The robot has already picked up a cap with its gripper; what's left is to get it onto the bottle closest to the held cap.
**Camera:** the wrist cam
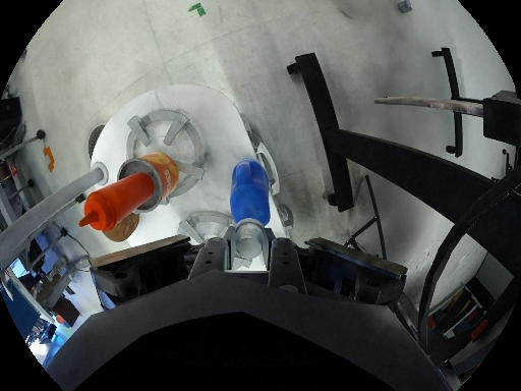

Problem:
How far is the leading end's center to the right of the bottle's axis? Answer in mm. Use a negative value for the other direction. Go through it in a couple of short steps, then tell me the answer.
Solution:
Leading end at (249, 231), bottle at (249, 217)
Gap along the axis ≈ 23.4 mm
Pushed straight on, it lands at (249, 217)
Its miss has a component of 0.1 px to the left
Scale that way ≈ 1.07 px/mm
Offset = 0.1 / 1.07 = 0.1 mm
=> -0.1
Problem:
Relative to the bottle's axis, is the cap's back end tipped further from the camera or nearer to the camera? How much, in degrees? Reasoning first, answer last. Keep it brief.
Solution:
If it were straight, the cap would be seen about 35° from end-on
It's seen about 32° from end-on
Its back end leans 35 - 32 = 3° nearer to the camera, so its leading end points further from the camera
=> Nearer, 3 deg
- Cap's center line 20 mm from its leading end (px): (249, 245)
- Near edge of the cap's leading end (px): (249, 217)
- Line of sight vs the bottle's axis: 30 deg
